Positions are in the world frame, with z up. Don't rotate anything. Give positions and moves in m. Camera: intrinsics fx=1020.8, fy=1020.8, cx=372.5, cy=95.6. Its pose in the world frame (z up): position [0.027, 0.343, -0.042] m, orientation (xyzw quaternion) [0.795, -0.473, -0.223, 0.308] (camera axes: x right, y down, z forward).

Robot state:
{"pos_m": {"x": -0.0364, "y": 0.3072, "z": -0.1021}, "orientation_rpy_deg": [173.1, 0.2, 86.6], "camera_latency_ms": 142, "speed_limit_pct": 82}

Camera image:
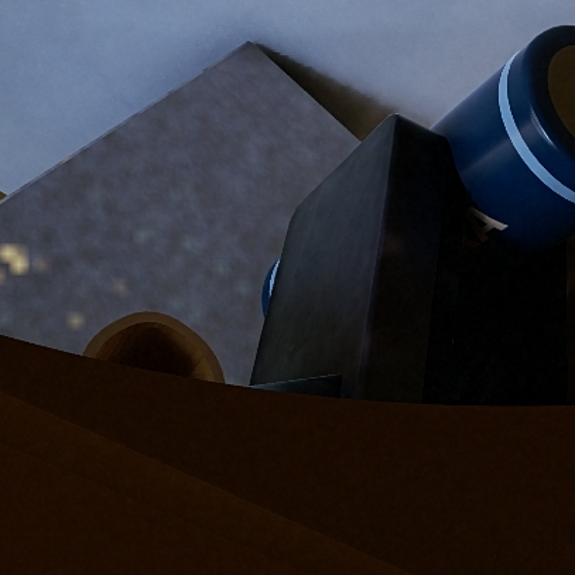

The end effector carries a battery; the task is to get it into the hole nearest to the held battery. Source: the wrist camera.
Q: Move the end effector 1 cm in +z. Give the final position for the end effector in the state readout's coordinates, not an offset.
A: {"x": -0.0364, "y": 0.3072, "z": -0.0921}
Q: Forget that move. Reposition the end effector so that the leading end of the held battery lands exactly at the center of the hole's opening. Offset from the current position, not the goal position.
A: {"x": -0.0320, "y": 0.0088, "z": -0.0035}
